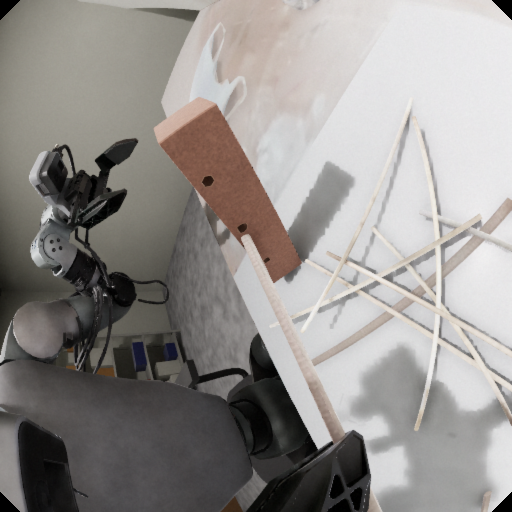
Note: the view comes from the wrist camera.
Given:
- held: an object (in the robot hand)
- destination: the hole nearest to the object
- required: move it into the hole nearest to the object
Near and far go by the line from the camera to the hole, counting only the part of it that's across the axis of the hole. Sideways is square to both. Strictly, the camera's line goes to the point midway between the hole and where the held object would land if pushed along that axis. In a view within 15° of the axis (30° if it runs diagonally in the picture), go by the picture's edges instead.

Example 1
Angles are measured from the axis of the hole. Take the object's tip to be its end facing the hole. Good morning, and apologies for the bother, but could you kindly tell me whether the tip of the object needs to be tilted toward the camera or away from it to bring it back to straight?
Toward
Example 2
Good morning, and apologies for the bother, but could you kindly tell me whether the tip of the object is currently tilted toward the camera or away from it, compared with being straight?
Away
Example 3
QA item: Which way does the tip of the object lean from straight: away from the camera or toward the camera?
The tip leans 6° away from the camera.
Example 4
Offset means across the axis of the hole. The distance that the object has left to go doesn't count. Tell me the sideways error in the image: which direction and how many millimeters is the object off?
Left, 2.1 mm
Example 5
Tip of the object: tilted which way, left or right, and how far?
6° to the right
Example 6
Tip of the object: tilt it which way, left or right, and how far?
6° to the left
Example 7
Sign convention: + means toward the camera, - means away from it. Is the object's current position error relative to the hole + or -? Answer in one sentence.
The error is -.
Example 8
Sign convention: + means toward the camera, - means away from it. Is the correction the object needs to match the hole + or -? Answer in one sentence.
The correction is +.
